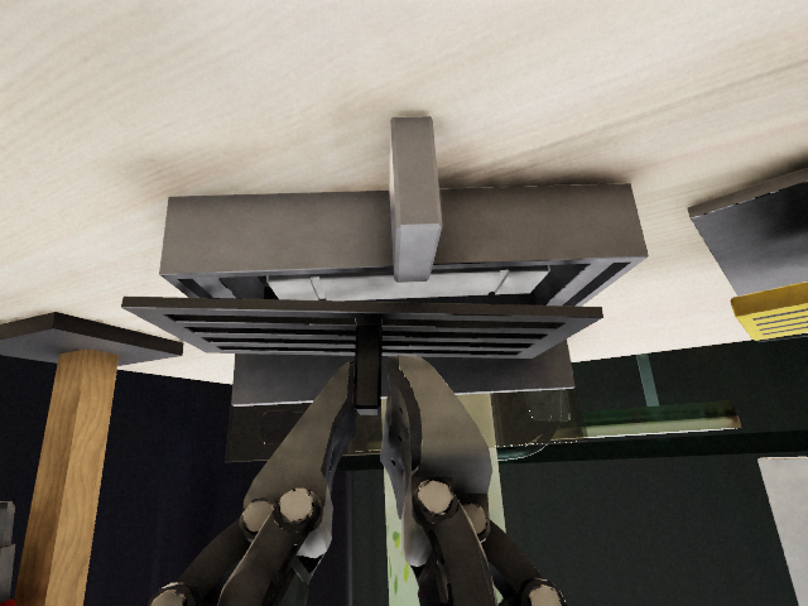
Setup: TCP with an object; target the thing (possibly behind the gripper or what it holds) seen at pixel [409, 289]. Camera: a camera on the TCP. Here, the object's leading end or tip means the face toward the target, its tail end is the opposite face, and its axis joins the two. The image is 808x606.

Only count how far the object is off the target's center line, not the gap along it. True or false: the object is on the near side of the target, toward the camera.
True

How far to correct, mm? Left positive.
-14.2 mm

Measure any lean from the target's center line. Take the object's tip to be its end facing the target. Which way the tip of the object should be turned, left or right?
It should be turned to the left.

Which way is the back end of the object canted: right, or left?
It's canted left.

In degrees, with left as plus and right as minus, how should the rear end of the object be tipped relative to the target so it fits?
-3.6°
